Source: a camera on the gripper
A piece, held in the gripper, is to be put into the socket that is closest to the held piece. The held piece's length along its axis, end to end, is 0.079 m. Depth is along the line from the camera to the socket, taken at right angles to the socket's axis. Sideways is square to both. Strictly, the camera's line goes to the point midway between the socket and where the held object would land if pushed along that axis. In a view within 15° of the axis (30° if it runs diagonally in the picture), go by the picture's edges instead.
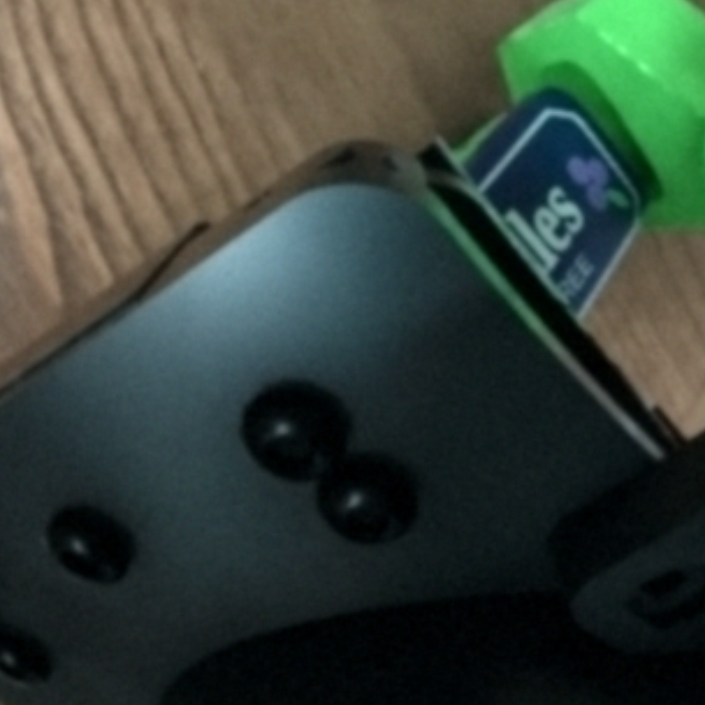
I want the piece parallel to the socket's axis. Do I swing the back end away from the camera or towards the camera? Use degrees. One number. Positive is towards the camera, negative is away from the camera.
-8
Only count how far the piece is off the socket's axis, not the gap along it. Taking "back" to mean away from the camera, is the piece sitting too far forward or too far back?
too far back
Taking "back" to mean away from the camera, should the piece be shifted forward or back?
forward
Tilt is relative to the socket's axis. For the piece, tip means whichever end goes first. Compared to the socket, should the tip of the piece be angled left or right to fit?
Right.
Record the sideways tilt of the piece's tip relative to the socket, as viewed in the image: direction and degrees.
Left, 7°
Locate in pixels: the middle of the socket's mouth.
(600, 136)
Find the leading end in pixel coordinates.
(586, 154)
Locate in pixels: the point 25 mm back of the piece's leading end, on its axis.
(532, 225)
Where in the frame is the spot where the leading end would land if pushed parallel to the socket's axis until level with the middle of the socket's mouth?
(594, 145)
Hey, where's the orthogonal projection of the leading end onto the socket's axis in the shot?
(592, 144)
